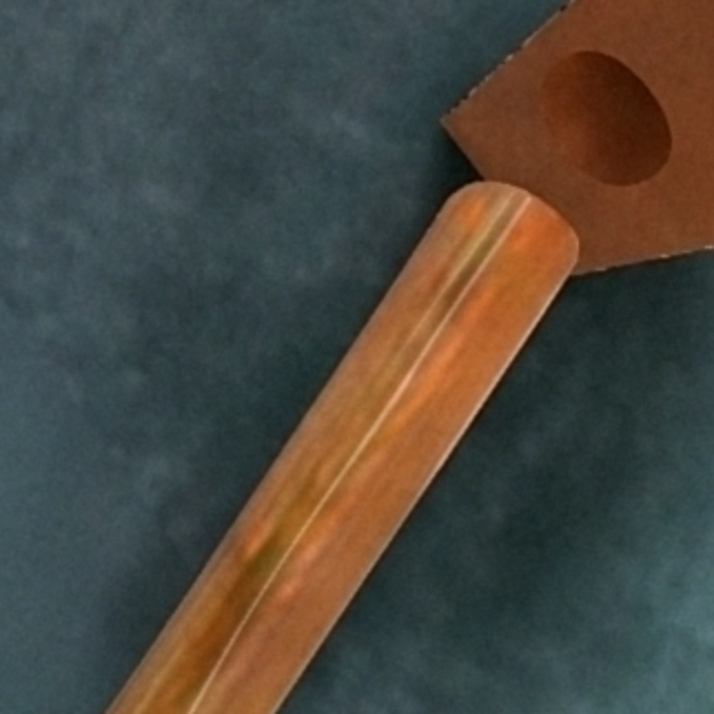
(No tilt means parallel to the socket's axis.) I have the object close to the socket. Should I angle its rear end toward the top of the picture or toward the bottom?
Top

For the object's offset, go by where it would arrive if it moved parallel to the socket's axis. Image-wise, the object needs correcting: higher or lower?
Higher

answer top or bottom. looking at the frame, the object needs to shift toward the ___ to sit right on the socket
top

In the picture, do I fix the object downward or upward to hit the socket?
Fix it upward in the picture.

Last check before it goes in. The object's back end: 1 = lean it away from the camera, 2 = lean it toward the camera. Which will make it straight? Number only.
1

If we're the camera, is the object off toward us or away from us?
away from us

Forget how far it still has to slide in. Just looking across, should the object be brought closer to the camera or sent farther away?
closer
